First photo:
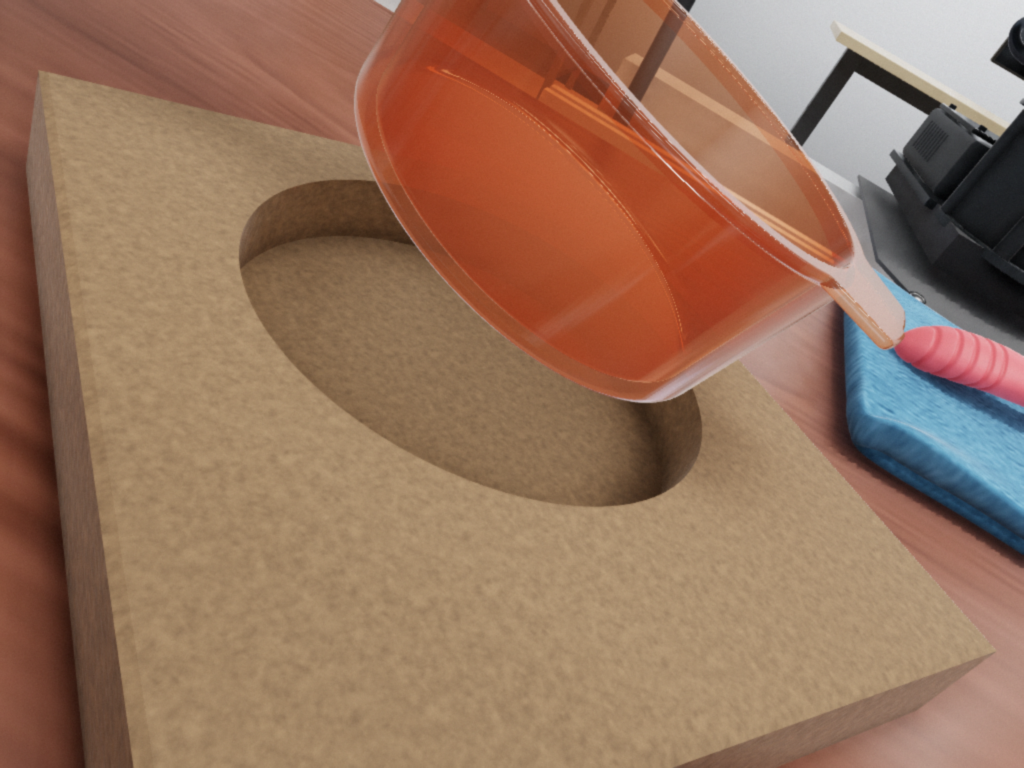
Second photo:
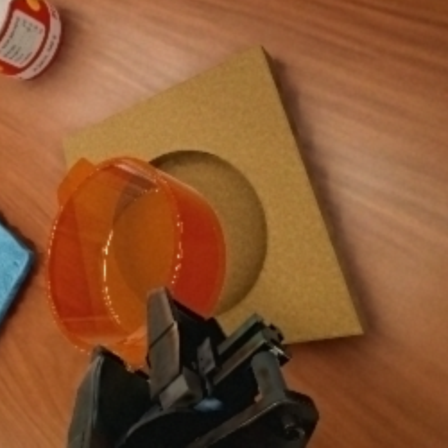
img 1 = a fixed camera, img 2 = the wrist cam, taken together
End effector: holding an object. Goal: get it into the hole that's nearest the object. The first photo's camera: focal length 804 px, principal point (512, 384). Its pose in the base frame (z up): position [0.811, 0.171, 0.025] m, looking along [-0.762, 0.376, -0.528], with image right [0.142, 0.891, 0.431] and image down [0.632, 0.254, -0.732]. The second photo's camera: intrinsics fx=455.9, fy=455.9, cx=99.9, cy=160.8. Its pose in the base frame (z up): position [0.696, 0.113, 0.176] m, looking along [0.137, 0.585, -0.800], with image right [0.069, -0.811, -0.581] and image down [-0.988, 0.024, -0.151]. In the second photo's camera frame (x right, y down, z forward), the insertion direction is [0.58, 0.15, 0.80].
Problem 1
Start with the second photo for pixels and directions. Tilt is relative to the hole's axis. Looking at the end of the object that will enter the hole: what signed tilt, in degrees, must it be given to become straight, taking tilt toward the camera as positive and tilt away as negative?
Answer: -13°

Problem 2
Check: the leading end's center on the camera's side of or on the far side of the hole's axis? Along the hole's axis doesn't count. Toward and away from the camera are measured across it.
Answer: Far side

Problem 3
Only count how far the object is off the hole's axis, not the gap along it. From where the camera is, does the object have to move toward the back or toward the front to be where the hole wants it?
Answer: front

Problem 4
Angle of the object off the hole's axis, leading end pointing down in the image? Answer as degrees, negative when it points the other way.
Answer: +10

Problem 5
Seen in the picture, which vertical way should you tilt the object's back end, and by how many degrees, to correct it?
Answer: Down, 10°

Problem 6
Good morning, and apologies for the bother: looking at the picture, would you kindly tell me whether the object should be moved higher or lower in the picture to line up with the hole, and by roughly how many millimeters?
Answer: Higher, by 14.6 mm
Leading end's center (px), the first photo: (537, 224)
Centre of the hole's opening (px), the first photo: (490, 317)
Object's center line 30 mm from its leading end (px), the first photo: (655, 106)
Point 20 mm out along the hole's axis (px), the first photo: (540, 222)
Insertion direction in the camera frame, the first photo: [-0.43, 0.73, 0.53]
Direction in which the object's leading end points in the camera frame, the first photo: [-0.64, 0.55, 0.54]
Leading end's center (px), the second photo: (158, 262)
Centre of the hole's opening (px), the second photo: (181, 232)
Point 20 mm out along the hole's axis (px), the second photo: (163, 231)
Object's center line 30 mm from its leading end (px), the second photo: (115, 252)
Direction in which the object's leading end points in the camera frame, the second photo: [0.73, 0.29, 0.62]
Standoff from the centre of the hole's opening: 0.0131 m
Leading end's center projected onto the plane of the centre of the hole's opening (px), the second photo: (170, 261)
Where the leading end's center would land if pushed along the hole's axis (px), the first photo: (507, 281)

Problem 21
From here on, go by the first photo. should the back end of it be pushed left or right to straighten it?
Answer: left
